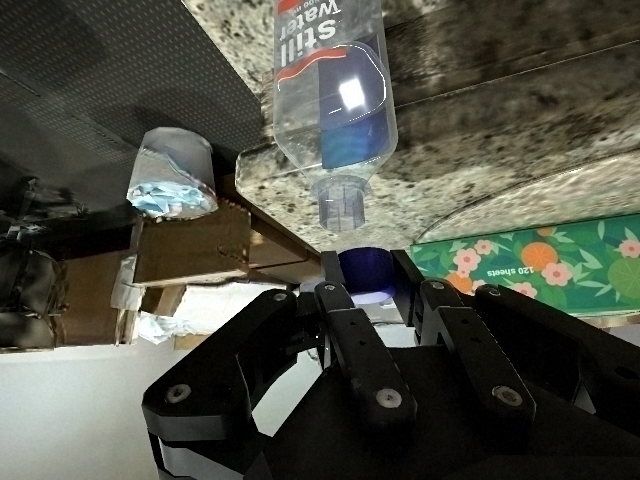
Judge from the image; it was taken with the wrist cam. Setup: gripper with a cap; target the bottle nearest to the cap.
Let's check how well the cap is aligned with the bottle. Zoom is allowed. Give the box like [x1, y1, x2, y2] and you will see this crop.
[310, 200, 430, 320]
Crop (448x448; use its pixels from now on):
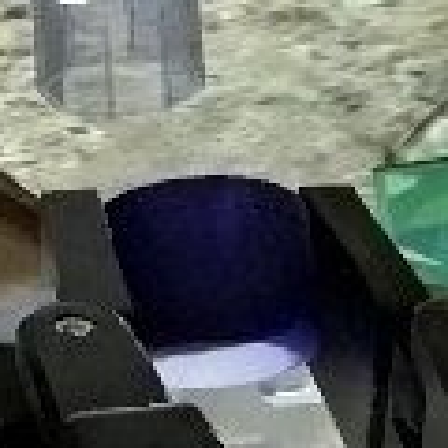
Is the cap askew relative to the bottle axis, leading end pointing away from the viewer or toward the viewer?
away
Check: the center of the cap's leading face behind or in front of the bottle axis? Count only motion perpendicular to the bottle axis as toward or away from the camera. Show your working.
Leading end at (197, 218), bottle at (121, 89)
Gap along the axis ≈ 18.7 mm
Pushed straight on, it lands at (187, 90)
Its miss has a component of 6.1 px away from the viewer
Scale that way ≈ 2.59 px/mm
Offset = 6.1 / 2.59 = 2.4 mm
Answer: behind
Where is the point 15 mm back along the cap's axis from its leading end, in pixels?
(206, 324)
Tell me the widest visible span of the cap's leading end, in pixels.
216
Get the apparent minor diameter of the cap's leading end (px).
79
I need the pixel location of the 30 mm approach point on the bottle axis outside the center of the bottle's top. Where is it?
(134, 300)
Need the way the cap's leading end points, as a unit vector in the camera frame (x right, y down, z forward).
[-0.03, -0.91, 0.42]
